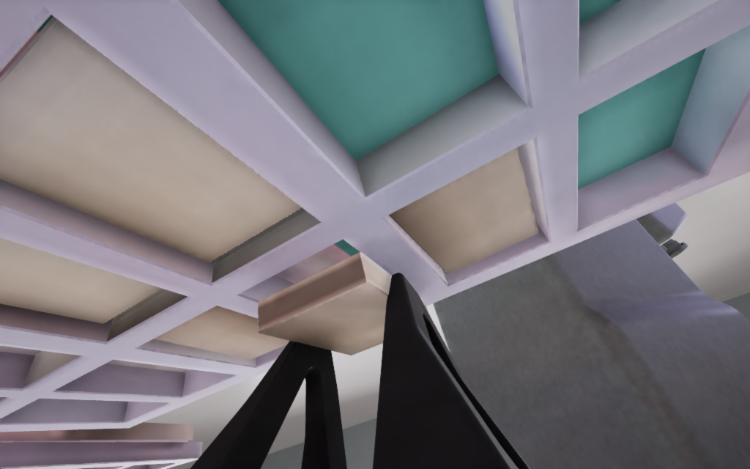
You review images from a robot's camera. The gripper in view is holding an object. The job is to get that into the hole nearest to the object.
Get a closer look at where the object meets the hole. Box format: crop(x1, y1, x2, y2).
crop(190, 50, 560, 420)
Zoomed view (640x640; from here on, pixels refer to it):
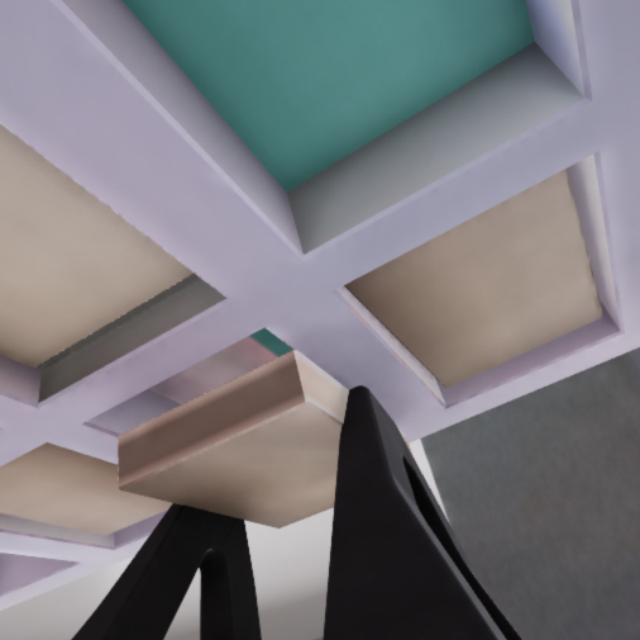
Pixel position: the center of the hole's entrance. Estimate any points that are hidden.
(260, 426)
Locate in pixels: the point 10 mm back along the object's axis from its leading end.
(290, 481)
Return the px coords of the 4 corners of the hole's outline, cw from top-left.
(83, 423), (265, 327), (395, 427), (258, 487)
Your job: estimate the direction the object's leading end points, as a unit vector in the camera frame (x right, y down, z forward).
[-0.22, -0.80, 0.56]
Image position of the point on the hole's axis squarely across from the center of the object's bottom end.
(263, 442)
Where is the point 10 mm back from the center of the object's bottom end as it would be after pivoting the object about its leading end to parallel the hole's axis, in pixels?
(289, 480)
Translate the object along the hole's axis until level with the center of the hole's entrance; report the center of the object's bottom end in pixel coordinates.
(277, 417)
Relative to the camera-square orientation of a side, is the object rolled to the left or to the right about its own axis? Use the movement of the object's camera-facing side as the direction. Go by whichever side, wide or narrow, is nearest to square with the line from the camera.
Left
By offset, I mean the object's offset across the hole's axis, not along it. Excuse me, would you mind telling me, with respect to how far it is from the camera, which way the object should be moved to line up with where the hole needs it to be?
Farther from the camera
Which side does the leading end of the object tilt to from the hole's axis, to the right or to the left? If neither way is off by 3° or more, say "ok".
ok
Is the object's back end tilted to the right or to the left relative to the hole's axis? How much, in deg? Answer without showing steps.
1° right
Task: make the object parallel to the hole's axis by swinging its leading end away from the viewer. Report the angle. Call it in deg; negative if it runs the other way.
2
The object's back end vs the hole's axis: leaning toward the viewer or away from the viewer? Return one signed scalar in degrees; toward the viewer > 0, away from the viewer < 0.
-2
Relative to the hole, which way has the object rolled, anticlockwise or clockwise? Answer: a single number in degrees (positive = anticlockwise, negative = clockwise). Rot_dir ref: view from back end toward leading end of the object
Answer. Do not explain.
-1
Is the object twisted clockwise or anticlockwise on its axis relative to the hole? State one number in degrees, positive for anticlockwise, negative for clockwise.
-1
